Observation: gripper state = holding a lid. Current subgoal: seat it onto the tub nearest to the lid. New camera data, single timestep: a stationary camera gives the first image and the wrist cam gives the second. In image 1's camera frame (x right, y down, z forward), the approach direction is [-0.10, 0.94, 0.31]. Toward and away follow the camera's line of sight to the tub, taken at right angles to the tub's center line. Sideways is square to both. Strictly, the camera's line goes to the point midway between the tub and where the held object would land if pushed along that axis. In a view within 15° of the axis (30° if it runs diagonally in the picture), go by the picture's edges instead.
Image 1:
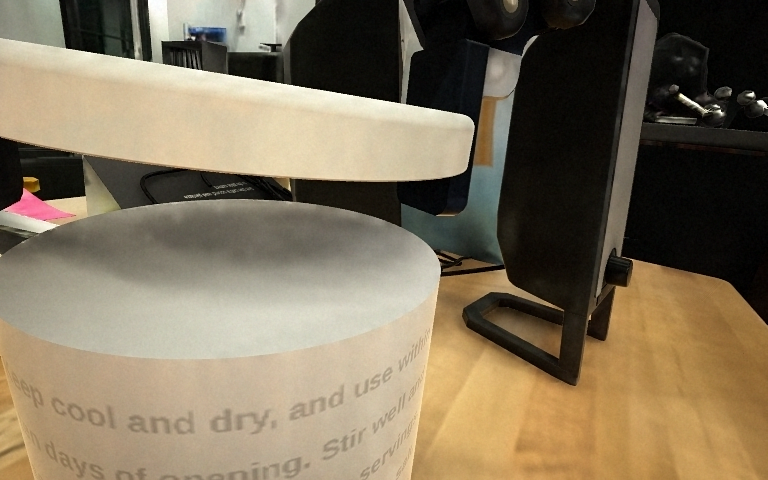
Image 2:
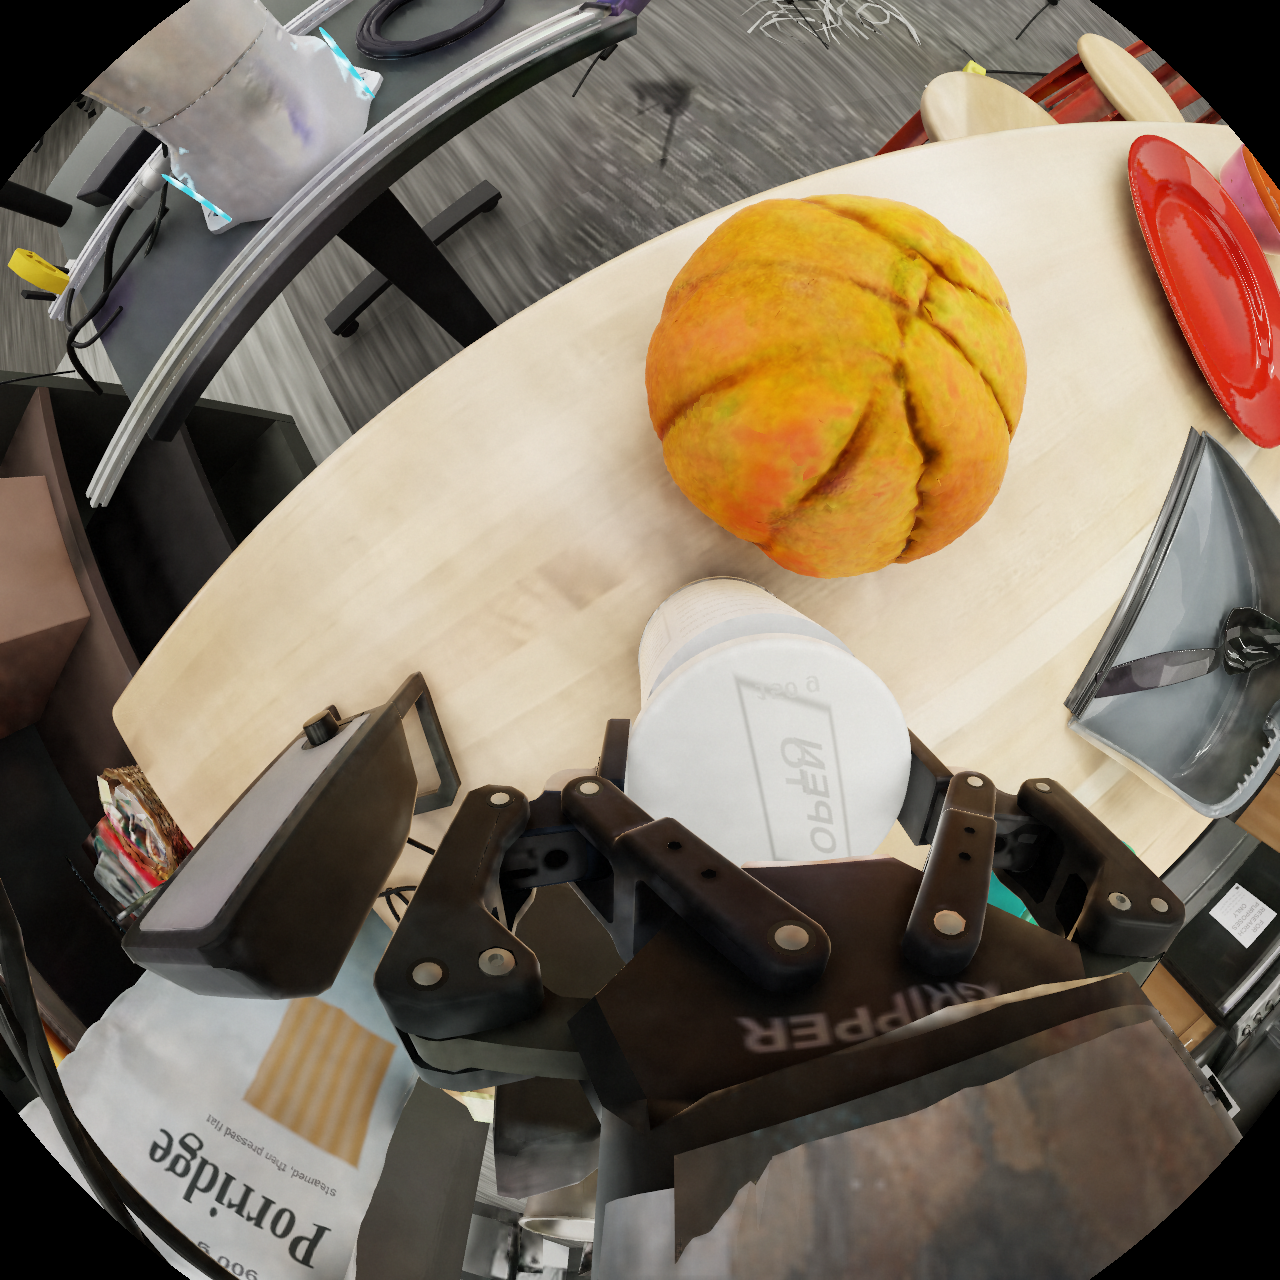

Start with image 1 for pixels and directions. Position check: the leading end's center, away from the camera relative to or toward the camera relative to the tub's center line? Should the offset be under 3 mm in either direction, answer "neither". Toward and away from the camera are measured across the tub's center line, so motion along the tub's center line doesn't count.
away

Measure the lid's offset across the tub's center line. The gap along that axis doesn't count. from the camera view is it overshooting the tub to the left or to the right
to the right

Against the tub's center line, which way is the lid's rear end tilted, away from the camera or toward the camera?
toward

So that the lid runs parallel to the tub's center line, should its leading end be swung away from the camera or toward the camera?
toward

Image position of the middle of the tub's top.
(253, 242)

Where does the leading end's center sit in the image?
(260, 132)

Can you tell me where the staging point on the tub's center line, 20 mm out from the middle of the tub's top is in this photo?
(252, 137)

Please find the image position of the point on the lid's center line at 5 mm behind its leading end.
(261, 105)

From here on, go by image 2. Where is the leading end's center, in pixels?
(768, 775)

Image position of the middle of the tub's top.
(762, 731)

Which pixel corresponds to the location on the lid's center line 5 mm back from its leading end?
(771, 782)

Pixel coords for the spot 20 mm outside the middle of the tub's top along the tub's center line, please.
(777, 759)

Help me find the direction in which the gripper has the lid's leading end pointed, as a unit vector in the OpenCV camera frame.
[0.03, -0.17, 0.98]

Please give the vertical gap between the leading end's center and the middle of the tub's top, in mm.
20 mm

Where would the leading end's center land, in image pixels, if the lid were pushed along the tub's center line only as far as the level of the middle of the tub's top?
(754, 745)

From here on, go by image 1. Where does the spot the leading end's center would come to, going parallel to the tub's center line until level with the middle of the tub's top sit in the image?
(260, 234)

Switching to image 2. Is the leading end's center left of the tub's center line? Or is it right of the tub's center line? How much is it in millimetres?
left, 4 mm
